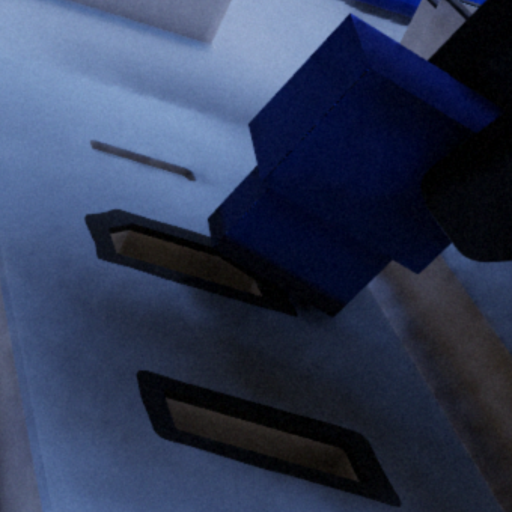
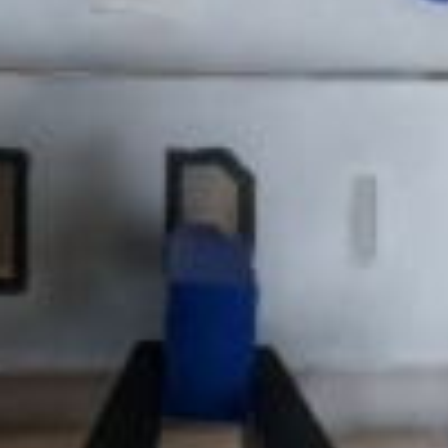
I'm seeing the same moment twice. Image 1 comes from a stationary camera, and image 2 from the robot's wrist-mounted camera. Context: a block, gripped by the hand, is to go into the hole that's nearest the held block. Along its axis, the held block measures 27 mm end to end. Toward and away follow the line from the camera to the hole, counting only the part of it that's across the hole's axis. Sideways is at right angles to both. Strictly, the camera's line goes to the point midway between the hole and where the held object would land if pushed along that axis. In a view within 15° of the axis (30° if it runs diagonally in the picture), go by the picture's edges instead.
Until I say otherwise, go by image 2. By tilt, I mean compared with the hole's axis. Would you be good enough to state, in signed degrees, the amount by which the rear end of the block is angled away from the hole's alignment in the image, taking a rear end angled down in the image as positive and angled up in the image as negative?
+13°
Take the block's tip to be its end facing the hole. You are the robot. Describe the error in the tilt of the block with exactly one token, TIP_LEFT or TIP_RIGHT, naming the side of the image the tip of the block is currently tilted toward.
TIP_RIGHT
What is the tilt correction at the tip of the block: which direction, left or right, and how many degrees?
Left, 9°
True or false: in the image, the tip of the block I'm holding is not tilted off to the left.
True
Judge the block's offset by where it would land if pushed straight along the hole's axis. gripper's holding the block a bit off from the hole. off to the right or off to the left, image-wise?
to the left
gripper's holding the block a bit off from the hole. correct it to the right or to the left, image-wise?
to the right
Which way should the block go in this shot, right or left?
It should go right.
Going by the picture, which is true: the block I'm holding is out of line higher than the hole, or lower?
lower
